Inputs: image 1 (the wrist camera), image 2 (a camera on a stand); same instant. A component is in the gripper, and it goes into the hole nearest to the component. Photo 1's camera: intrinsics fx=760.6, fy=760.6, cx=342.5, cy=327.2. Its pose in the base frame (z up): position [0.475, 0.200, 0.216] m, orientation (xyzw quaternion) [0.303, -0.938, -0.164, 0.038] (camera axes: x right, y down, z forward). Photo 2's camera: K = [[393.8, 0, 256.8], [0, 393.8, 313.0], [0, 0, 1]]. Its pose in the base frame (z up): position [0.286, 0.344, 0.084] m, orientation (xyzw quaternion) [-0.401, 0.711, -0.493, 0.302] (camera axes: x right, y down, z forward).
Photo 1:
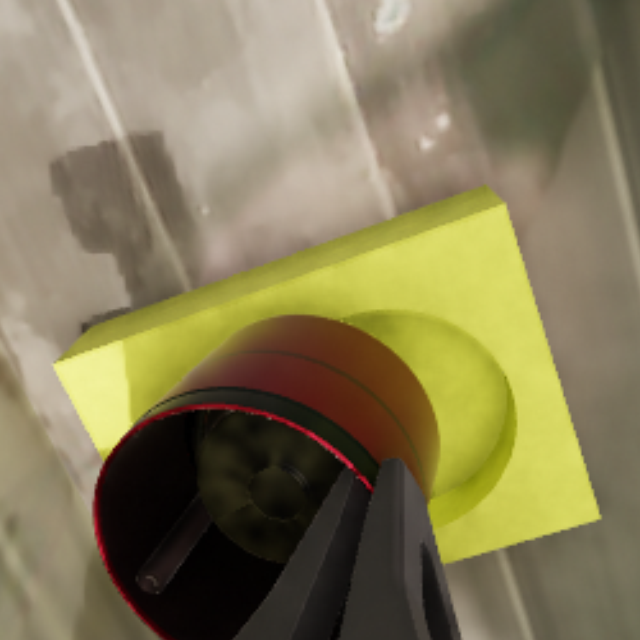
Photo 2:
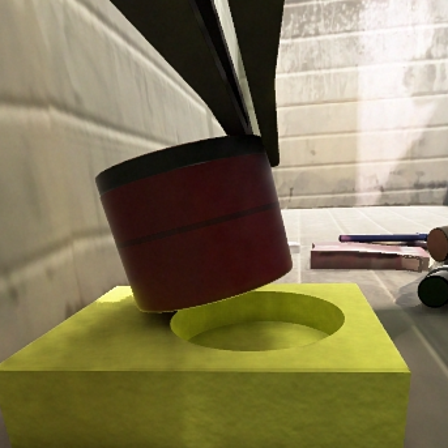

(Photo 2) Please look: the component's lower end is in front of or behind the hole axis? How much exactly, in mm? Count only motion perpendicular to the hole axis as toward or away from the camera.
12.5 mm behind

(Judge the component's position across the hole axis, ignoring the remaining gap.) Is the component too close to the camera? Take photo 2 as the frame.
No.

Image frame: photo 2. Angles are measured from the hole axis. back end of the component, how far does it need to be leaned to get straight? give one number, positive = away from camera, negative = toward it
-5°

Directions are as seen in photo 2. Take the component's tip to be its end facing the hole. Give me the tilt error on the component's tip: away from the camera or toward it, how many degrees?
Toward the camera, 5°

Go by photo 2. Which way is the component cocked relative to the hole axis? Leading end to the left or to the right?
Right

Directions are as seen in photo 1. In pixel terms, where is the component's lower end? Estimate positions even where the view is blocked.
[313, 432]

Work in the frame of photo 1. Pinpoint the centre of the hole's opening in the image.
[389, 429]

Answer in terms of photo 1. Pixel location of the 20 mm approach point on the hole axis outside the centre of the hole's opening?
[392, 466]

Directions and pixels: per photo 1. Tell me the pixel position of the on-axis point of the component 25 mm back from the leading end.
[282, 484]

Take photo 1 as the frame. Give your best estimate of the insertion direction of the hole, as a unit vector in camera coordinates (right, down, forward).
[0.03, -0.33, 0.94]

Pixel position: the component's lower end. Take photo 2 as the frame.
[216, 286]

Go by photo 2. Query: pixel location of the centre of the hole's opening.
[257, 315]

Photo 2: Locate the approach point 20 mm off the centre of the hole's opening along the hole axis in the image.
[255, 265]

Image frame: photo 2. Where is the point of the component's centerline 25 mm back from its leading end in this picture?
[199, 226]

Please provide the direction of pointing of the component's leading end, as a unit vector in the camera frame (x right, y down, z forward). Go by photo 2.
[0.24, 0.94, 0.26]

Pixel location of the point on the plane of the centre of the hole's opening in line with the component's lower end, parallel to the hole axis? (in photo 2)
[218, 307]

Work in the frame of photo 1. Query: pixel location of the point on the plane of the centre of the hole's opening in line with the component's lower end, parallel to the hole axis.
[315, 416]

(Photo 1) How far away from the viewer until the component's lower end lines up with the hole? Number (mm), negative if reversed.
2.8

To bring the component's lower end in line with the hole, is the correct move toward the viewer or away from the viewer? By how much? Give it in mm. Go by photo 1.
2.8 mm away
